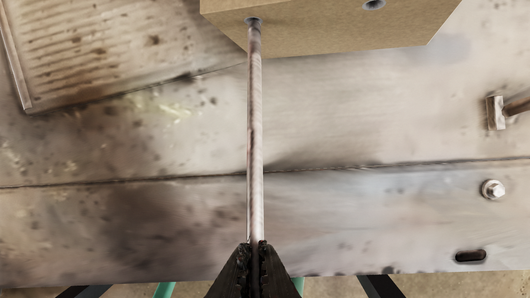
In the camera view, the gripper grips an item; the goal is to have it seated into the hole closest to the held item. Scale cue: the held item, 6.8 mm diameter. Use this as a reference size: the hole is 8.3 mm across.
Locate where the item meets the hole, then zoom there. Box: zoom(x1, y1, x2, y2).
zoom(210, 0, 310, 100)
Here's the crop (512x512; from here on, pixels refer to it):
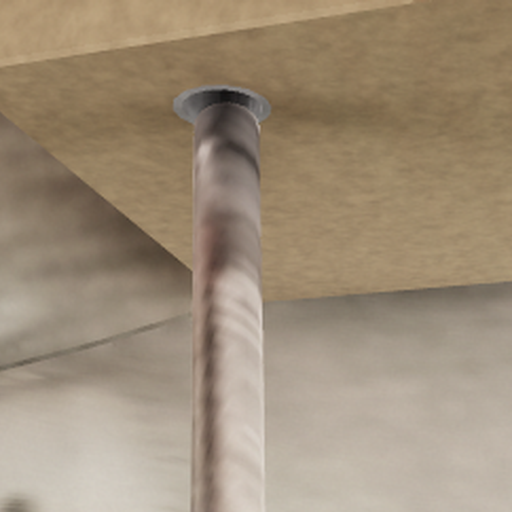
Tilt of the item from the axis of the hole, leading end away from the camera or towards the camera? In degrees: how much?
away, 23°
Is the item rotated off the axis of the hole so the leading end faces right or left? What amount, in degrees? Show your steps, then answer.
Leading end at (226, 129)
30 mm back along its center line: (227, 372)
If it were straight, that would be at (222, 425)
The difference has a component of 4.0 px right
At about 10.14 px/mm, that's 4.0 / 10.14 = 0.4 mm
Its back end leans asin(0.4 / 30) = 1° that way, so its leading end points left
Answer: left, 1°
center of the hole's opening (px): (222, 108)
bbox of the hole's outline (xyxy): [181, 89, 262, 125]
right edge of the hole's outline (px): (262, 109)
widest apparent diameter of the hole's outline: 80 px
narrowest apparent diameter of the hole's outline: 35 px
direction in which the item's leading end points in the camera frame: [-0.02, -0.93, 0.35]
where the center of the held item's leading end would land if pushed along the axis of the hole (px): (226, 106)
